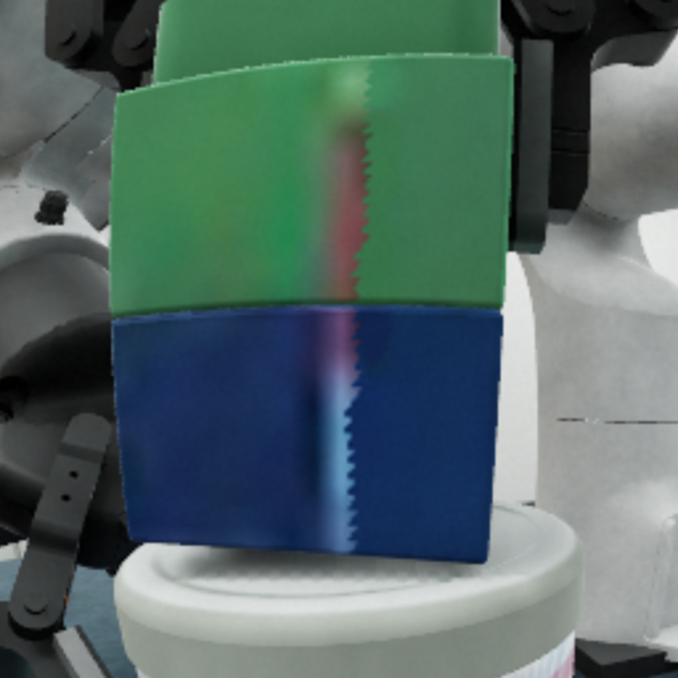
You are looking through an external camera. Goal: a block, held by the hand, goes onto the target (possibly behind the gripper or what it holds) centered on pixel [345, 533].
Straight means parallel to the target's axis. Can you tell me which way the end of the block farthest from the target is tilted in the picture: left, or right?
Right

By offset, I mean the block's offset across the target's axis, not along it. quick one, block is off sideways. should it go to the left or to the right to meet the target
to the right

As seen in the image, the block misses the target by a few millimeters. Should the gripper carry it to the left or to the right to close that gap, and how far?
To the right, 1 mm

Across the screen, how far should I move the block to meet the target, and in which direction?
1 mm to the right

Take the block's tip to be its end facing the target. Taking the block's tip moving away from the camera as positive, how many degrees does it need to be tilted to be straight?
-6°

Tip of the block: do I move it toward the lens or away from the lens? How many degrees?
Toward the lens, 6°
